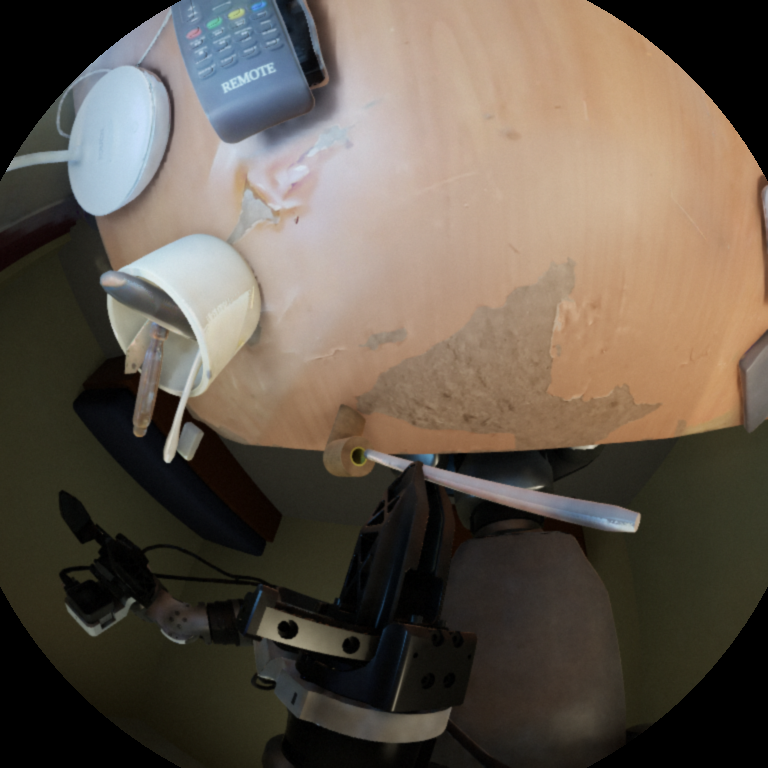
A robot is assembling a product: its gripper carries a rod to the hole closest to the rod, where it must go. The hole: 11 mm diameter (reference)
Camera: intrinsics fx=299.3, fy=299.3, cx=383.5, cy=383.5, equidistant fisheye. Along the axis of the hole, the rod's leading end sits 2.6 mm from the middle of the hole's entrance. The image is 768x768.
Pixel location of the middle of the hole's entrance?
[359, 456]

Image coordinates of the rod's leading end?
[368, 453]

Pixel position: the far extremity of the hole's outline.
[365, 455]

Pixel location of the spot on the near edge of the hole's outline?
[352, 457]

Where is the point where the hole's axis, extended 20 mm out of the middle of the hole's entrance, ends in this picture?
[375, 454]

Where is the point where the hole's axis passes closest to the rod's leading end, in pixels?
[360, 456]

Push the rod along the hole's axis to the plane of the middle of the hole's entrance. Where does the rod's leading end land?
[366, 454]

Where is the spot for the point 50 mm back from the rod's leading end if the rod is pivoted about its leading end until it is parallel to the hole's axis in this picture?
[416, 448]

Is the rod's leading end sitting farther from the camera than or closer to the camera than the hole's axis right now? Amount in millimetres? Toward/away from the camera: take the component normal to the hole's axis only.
Farther, 6 mm

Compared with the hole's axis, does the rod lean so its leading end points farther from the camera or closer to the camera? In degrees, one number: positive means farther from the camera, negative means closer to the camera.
+11

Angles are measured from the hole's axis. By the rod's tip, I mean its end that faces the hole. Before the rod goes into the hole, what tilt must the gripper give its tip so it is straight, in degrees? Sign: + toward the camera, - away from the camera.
+11°

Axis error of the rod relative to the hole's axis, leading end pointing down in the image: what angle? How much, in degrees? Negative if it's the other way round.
-10

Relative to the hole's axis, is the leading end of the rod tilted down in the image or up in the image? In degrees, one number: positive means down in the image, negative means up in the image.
-10

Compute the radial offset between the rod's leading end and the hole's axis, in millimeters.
6 mm
